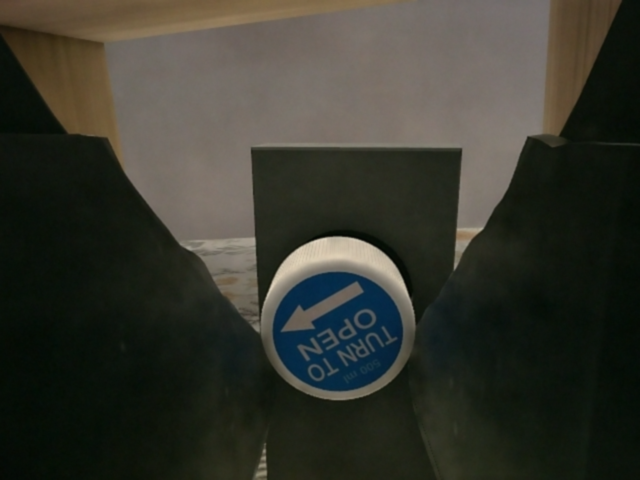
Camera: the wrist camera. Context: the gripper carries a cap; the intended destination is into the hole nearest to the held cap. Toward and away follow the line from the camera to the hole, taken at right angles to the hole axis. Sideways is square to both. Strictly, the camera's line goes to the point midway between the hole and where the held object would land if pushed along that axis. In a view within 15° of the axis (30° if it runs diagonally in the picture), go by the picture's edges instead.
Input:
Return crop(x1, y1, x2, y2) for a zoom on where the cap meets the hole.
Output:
crop(180, 140, 470, 430)
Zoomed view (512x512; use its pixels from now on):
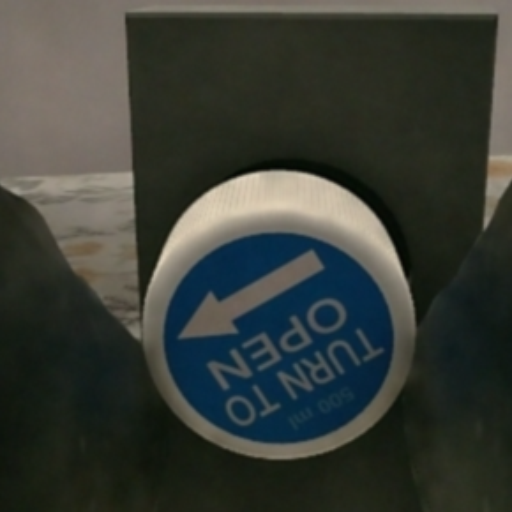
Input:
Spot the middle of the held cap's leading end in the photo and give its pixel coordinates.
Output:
(278, 286)
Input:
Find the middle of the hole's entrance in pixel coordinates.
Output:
(293, 270)
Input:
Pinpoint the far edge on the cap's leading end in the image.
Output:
(235, 387)
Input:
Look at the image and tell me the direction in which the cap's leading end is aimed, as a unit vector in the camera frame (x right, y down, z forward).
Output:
[0.04, -0.25, 0.97]
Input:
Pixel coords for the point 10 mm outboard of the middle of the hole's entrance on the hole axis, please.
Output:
(281, 299)
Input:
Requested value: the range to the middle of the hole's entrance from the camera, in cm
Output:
11.3 cm
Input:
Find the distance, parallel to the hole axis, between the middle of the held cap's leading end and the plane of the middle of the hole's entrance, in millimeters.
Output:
10.1 mm
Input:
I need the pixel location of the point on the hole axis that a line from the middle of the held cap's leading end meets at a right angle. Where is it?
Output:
(281, 299)
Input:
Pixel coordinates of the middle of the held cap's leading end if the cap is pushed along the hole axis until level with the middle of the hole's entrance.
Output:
(291, 257)
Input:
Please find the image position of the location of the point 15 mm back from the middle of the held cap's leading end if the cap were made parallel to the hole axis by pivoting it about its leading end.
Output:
(254, 340)
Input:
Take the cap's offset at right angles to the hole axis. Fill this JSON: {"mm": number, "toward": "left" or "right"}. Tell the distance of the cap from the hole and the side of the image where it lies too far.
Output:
{"mm": 0.9, "toward": "left"}
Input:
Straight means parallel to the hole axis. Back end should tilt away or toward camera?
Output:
away
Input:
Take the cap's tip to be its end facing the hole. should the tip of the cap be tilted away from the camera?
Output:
no
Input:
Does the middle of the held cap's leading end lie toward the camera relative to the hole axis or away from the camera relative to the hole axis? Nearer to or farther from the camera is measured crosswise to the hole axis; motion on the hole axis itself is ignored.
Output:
Toward
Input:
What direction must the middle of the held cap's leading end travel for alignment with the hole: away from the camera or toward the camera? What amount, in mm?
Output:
Away, 1.5 mm
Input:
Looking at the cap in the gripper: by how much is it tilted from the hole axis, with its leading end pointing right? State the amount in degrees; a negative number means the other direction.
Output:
-9
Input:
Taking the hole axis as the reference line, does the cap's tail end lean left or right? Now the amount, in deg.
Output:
Right, 9 degrees
